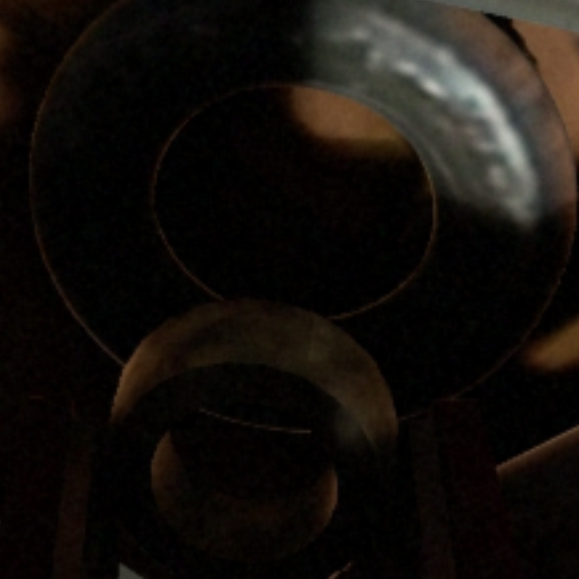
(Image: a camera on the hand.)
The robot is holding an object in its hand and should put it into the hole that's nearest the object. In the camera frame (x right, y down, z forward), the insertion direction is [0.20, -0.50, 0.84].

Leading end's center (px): (253, 427)
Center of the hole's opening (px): (285, 236)
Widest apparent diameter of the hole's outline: 360 px
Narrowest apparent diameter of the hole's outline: 305 px
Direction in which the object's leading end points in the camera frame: [0.17, -0.36, 0.92]
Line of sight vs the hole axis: 32°
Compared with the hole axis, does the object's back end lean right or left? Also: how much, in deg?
Right, 1°
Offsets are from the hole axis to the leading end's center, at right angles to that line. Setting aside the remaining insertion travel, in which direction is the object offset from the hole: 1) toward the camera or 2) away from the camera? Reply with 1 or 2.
2
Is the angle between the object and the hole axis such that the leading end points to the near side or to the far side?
Far side
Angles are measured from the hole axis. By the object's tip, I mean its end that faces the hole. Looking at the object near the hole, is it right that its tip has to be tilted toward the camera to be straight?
Yes
